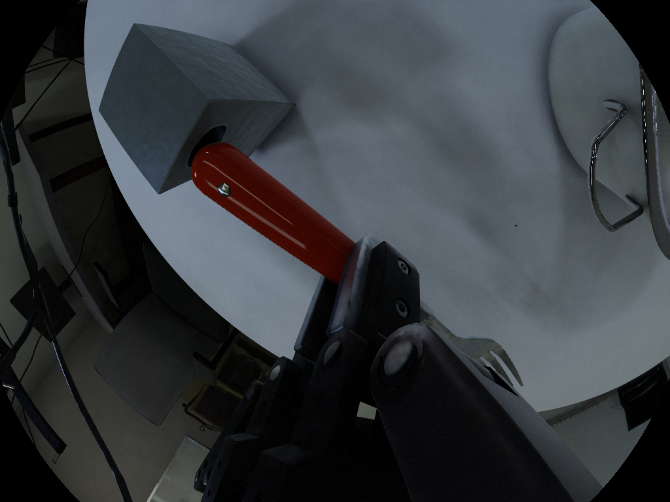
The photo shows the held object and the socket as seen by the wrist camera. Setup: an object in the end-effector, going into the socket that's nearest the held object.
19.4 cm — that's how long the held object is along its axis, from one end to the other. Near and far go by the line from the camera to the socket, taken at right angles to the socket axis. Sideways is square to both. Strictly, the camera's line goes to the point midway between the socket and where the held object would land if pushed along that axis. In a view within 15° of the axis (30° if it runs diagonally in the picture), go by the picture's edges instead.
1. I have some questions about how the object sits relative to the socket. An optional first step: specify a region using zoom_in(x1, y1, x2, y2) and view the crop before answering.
zoom_in(90, 110, 320, 340)
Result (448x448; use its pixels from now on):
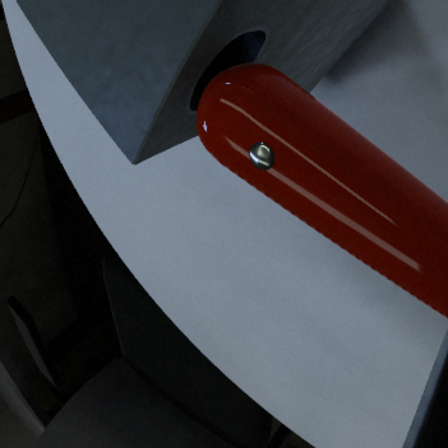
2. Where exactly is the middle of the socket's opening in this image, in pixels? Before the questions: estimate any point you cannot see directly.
(226, 71)
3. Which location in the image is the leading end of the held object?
(209, 89)
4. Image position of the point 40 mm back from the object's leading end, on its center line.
(396, 223)
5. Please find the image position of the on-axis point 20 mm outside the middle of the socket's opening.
(295, 146)
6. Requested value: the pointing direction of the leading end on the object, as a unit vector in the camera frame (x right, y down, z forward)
[-0.78, -0.57, -0.26]
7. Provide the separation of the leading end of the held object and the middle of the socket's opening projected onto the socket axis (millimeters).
3.1 mm
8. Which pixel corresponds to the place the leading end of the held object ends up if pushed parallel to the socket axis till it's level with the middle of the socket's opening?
(199, 77)
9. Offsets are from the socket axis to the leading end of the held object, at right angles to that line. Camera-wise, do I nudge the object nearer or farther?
farther
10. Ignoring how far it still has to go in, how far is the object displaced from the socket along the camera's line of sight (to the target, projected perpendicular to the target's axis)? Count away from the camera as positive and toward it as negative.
-6.4 mm
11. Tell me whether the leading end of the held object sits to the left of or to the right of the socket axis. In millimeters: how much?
left, 4.2 mm
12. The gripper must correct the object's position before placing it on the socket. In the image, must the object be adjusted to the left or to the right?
To the right
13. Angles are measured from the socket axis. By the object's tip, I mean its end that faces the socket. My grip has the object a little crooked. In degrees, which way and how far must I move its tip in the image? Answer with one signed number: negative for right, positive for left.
-10.7°
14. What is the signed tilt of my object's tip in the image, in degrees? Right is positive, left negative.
-10.7°
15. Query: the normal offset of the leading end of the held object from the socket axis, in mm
7.7 mm
